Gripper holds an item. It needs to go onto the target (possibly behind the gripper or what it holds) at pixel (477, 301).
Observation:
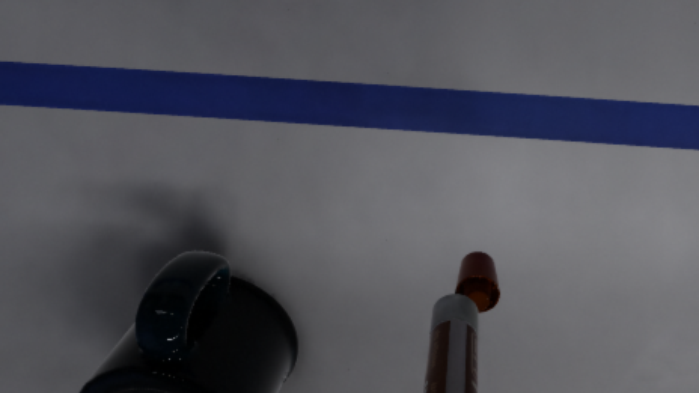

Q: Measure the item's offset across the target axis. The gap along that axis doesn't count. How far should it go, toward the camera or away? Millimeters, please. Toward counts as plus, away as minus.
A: -2.5 mm
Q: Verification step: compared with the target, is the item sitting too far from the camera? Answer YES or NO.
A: NO
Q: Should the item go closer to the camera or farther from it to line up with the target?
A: Farther
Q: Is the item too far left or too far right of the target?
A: left
